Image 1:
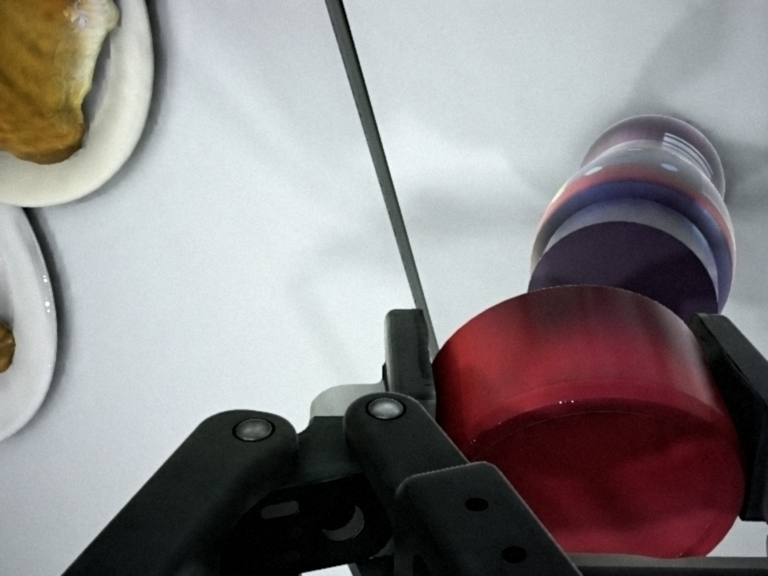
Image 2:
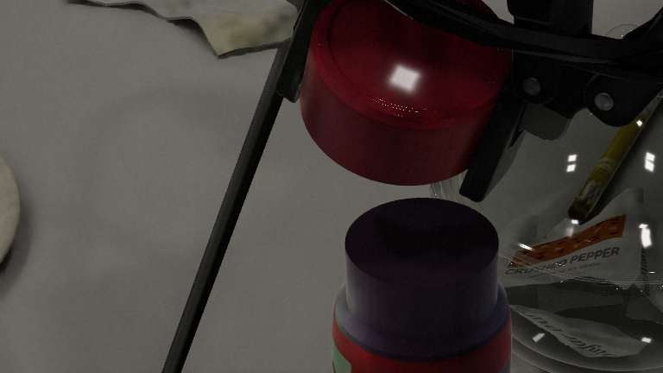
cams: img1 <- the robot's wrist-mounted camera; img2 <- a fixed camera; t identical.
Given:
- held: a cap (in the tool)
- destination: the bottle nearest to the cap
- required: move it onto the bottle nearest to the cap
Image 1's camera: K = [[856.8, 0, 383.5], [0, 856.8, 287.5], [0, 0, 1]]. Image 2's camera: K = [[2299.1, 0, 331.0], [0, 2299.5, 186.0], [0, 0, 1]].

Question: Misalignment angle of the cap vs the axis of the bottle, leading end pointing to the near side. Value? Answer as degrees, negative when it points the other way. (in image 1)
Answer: 10
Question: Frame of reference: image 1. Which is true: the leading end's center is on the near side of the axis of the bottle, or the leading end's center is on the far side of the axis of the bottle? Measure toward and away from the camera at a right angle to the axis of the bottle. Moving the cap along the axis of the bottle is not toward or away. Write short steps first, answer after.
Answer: Image 1: leading end at (561,395), bottle at (618,309)
Image 2: leading end at (397,109), bottle at (421,241)
Let g be the gap along the axis, d the offset away from image 1's camera, and s the offset to the right in image 1
s ≈ -6.2 mm
In image 1 it looks 18.0 mm out along the axis: 0.4 g + 0.92 d + 0.04 s = 18.0
In image 2 it looks 34.7 mm out along the axis: 0.81 g - 0.49 d - 0.32 s = 34.7
Solving: g = 41.5 mm, d = 1.8 mm
Answer: far side
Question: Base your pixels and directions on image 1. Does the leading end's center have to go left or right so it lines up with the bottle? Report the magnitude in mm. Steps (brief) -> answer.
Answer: Leading end at (561,395), bottle at (618,309)
Gap along the axis ≈ 41.5 mm
Pushed straight on, it lands at (589,309)
Its miss has a component of 28.1 px left
Scale that way ≈ 4.55 px/mm
Offset = 28.1 / 4.55 = 6.2 mm
Answer: right, 6.2 mm
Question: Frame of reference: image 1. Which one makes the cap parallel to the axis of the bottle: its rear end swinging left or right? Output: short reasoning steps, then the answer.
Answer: Leading end at (561,395)
20 mm back along its center line: (577,477)
If it were straight, that would be at (542,452)
The difference has a component of 39.9 px right
At about 6.21 px/mm, that's 39.9 / 6.21 = 6.4 mm
Its rear end leans asin(6.4 / 20) = 19° that way, so its leading end points left
Answer: left
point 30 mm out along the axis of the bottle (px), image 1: (603,368)
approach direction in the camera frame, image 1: [0.33, -0.37, 0.87]
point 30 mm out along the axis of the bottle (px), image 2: (421,149)
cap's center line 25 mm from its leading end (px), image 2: (413,49)
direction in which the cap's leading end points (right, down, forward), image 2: [-0.14, 0.59, 0.80]
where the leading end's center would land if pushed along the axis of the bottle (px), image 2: (398,237)
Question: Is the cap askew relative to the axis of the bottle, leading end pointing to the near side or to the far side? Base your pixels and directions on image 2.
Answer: far side
